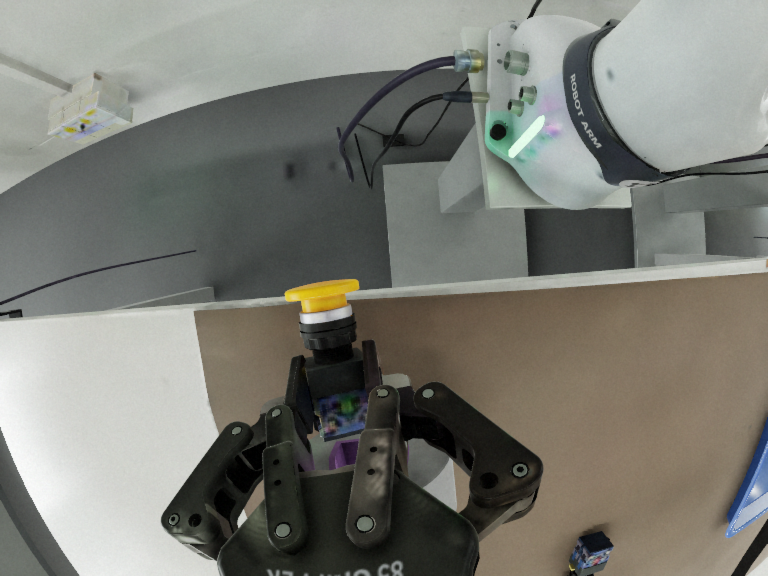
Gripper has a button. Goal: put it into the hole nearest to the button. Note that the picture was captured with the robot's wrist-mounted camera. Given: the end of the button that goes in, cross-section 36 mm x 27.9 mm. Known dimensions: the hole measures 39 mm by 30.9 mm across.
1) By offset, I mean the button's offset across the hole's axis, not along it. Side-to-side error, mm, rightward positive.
-8 mm

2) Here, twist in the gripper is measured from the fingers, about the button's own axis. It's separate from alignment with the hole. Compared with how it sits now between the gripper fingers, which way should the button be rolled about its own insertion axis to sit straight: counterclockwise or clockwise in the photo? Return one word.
clockwise

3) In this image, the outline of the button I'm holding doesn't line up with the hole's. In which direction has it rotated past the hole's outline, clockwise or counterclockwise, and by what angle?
Counterclockwise, 16°.
